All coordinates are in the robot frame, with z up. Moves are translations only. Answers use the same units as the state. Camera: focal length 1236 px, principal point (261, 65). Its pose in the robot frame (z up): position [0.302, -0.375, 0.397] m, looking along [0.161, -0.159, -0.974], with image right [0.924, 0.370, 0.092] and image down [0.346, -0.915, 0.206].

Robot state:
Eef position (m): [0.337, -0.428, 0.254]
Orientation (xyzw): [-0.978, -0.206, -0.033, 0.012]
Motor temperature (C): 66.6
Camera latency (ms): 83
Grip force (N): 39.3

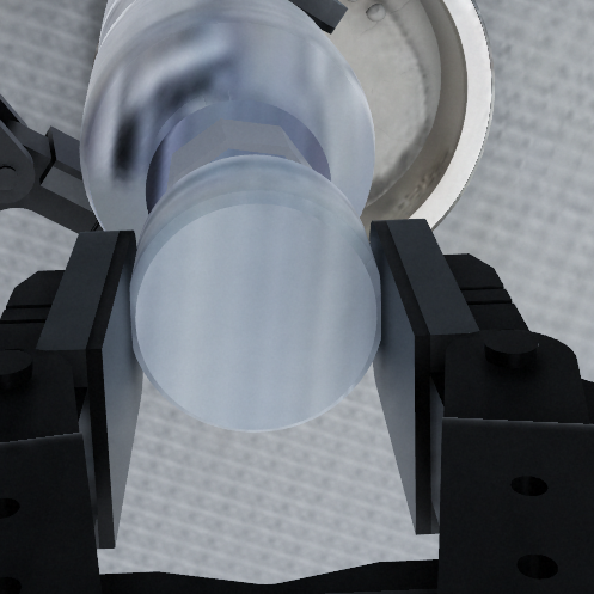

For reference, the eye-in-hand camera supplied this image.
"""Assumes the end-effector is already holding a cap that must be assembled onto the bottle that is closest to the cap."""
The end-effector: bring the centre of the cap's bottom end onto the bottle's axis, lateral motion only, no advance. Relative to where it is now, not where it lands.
[0.002, -0.002, 0.000]
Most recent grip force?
39.3 N
